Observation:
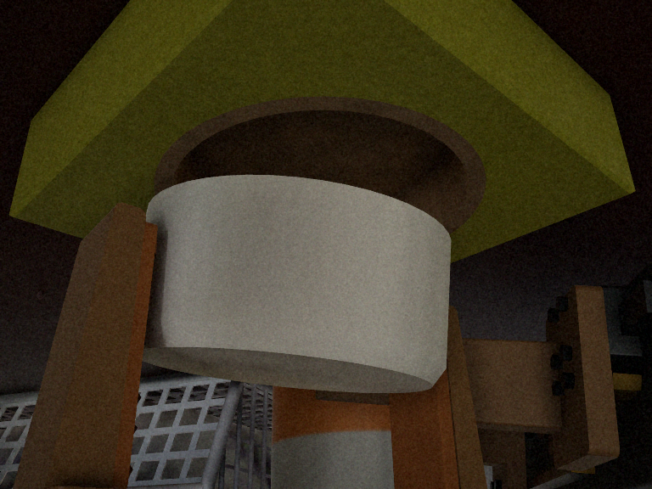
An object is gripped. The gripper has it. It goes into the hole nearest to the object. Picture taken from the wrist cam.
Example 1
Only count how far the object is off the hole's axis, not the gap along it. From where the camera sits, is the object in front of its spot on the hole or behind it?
in front
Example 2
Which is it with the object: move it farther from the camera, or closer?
Move it farther from the camera, 3 mm.
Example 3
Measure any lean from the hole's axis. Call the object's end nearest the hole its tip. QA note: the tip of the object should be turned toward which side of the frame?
Left
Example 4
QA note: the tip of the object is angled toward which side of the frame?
Right
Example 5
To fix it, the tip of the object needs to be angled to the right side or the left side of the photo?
It needs to be angled to the left side.
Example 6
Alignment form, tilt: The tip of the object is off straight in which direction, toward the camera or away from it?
The tip is off straight by 8° toward the camera.
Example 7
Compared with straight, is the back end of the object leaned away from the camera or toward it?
Away from the camera
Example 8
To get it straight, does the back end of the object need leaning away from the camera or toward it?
Toward the camera
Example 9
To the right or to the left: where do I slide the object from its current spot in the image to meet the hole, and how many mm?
To the right, 4 mm
